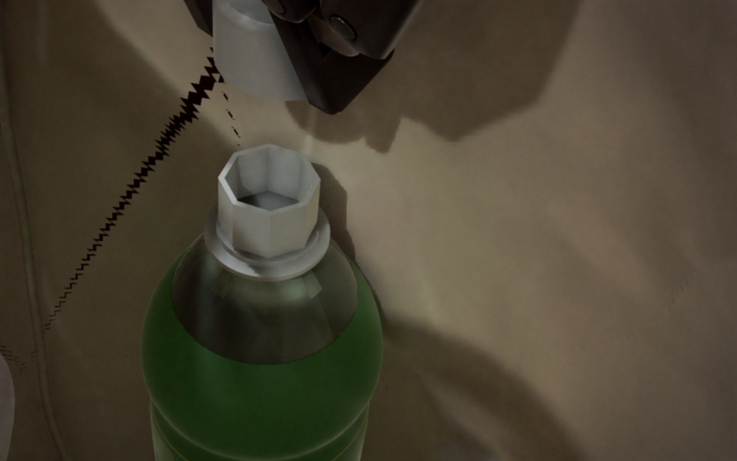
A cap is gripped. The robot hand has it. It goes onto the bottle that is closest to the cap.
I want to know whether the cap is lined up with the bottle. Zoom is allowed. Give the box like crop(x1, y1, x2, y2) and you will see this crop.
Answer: crop(110, 0, 440, 330)
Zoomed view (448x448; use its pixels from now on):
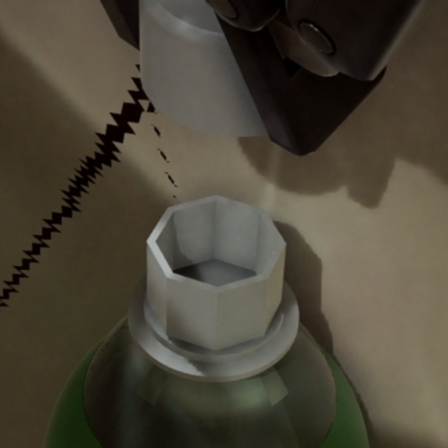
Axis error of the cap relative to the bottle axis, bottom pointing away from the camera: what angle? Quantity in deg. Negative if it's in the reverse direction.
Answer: 2
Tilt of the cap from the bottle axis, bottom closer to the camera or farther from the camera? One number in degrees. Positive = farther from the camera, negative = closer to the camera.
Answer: 2
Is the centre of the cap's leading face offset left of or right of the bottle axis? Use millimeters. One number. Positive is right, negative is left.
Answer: 1
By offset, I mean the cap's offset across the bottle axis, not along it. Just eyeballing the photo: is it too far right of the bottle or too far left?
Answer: It's too far right.
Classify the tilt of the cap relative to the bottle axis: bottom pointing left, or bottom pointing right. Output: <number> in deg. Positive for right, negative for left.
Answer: 0
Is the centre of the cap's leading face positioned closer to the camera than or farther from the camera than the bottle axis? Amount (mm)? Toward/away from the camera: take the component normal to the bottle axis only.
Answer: Farther, 4 mm
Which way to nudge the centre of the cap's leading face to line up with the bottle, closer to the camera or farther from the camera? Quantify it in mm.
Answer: Closer, 4 mm
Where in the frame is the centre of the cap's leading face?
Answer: (233, 74)
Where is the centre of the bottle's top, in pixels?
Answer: (217, 242)
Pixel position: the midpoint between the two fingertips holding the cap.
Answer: (246, 53)
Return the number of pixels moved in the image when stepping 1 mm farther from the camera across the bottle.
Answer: 4.0
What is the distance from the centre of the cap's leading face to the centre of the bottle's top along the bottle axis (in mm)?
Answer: 35 mm
